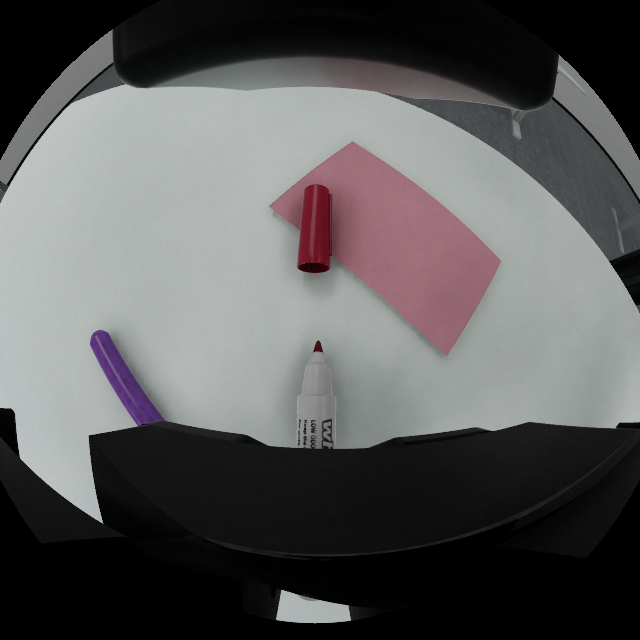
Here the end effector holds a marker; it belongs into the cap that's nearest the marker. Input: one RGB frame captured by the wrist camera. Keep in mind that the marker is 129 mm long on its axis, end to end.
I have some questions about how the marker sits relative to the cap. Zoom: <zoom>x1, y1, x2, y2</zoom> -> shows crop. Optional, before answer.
<zoom>200, 240, 420, 460</zoom>
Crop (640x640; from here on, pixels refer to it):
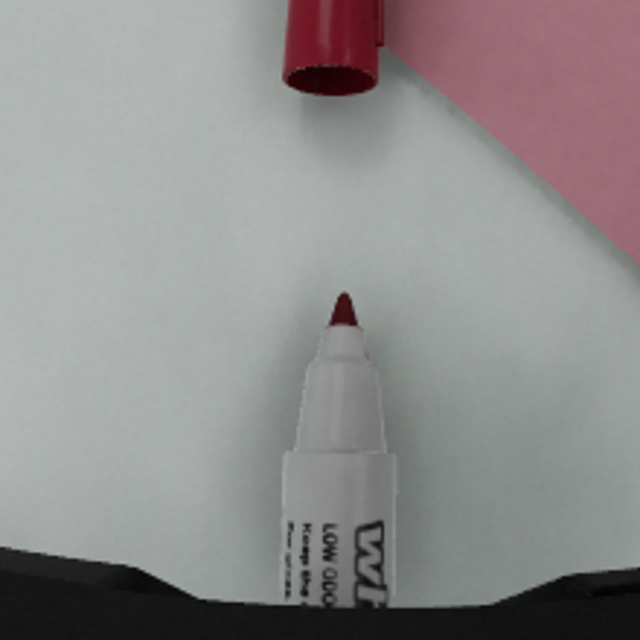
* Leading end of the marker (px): (344, 290)
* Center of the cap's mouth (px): (330, 81)
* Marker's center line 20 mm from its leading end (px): (340, 420)
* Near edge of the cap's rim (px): (330, 66)
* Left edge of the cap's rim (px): (287, 80)
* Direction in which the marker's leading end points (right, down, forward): [0.02, -0.93, 0.36]
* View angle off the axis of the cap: 70°
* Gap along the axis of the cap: 32.8 mm
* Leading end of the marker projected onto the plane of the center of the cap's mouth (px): (350, 86)

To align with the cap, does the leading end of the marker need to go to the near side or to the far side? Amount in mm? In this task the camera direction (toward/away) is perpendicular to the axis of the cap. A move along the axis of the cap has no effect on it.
2.0 mm to the near side

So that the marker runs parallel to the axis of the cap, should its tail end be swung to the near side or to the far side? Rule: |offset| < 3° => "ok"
Far side

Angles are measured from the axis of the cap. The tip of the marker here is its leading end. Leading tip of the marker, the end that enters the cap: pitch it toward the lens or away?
Toward the lens
